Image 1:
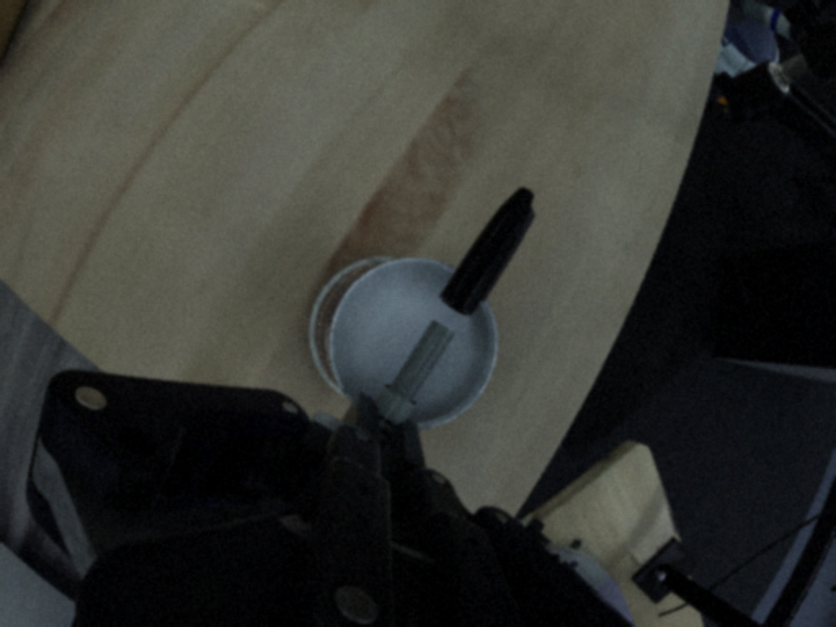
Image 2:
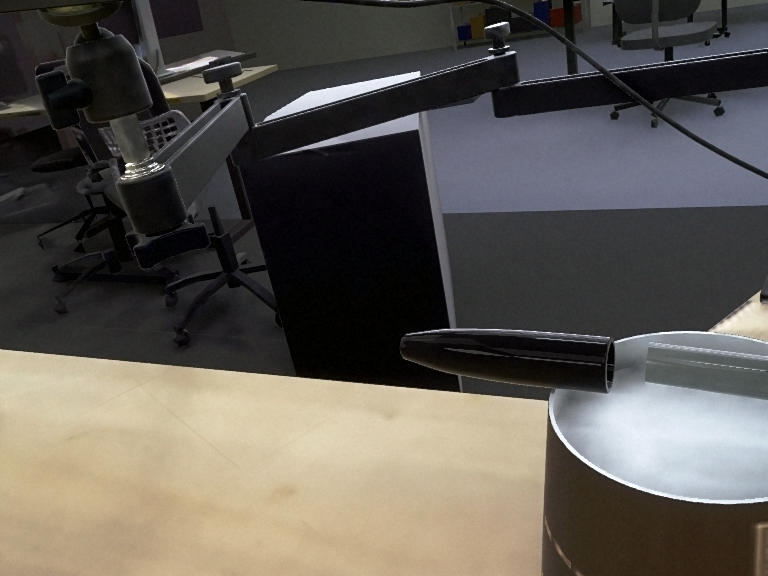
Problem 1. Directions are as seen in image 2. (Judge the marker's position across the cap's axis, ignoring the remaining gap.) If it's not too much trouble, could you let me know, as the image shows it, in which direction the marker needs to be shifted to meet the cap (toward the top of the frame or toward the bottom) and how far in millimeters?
Toward the bottom of the frame, 1.5 mm
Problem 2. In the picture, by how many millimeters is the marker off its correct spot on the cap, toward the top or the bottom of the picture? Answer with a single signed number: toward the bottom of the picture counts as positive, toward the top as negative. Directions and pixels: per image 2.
-1.5 mm
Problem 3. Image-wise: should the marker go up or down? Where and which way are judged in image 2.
Down
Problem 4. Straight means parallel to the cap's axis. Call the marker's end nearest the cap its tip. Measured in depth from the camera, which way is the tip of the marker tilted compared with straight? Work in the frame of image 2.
Toward the camera
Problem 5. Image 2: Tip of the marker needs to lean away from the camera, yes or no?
Yes
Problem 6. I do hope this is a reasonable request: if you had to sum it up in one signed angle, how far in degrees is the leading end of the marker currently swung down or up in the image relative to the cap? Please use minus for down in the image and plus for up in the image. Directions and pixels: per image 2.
+3°
